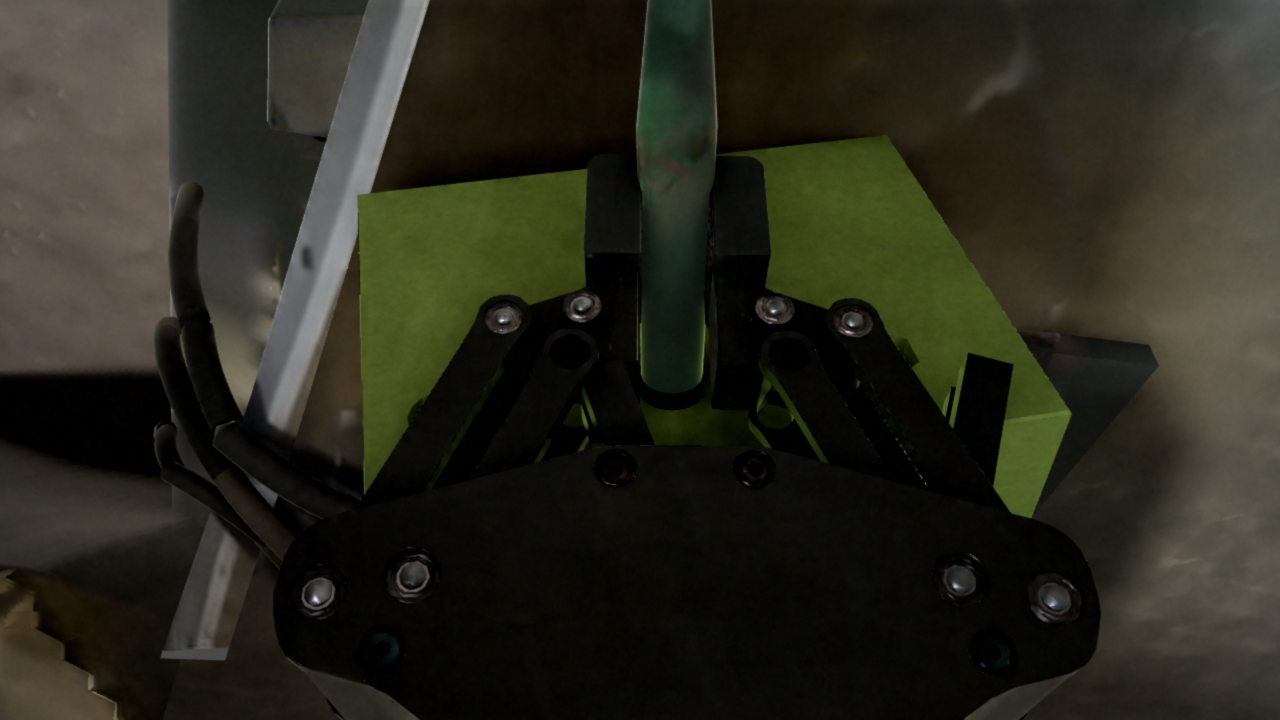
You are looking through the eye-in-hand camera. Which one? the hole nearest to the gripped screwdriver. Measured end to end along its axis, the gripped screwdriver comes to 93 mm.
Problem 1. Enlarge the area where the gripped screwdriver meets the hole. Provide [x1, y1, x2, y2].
[490, 140, 810, 460]
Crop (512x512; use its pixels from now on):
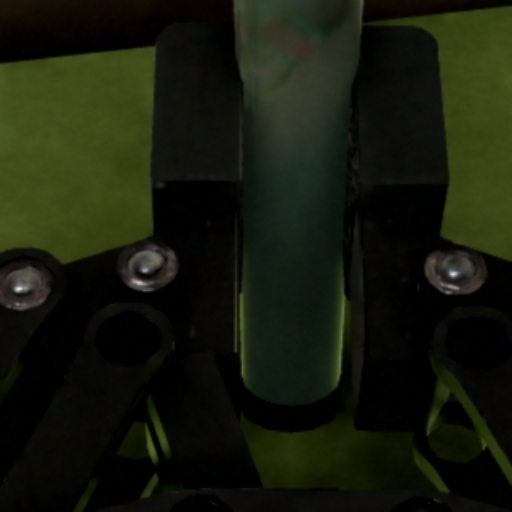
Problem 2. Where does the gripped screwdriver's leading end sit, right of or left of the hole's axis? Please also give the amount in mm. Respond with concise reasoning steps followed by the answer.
Leading end at x=290, y=381, hole at x=289, y=391
Gap along the axis ≈ 0.7 mm
Pushed straight in, it lands at x=290, y=386
Its miss has a component of 0.8 px right
Scale that way ≈ 9.8 px/mm
Offset = 0.8 / 9.8 = 0.1 mm
Answer: right, 0.1 mm
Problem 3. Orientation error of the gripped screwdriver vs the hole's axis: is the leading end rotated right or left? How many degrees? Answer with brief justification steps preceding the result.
Leading end at x=290, y=381
30 mm back along its center line: x=296, y=128
If it were straight, that would be at x=296, y=144
The difference has a component of 1.0 px left
At about 11.02 px/mm, that's 1.0 / 11.02 = 0.1 mm
Its tail end leans asin(0.1 / 30) = 0° that way
Answer: 0°
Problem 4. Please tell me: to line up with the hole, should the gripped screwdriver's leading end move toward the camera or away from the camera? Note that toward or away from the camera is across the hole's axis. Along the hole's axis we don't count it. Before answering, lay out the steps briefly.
Leading end at x=290, y=381, hole at x=289, y=391
Gap along the axis ≈ 0.7 mm
Pushed straight in, it lands at x=290, y=386
Its miss has a component of 4.6 px away from the camera
Scale that way ≈ 6.91 px/mm
Offset = 4.6 / 6.91 = 0.7 mm
Answer: toward
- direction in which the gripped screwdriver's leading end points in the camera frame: [0.00, 0.78, 0.62]
